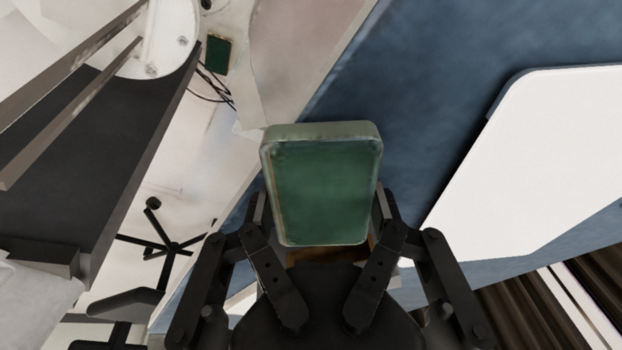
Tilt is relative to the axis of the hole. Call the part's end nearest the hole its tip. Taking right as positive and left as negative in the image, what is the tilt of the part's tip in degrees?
-14.8°
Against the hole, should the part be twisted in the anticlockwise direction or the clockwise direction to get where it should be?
anticlockwise
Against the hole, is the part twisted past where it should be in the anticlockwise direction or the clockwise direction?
clockwise
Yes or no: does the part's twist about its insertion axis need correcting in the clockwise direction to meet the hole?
No
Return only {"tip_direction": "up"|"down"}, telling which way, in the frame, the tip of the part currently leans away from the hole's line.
{"tip_direction": "down"}
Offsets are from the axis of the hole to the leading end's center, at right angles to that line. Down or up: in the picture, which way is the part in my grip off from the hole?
up
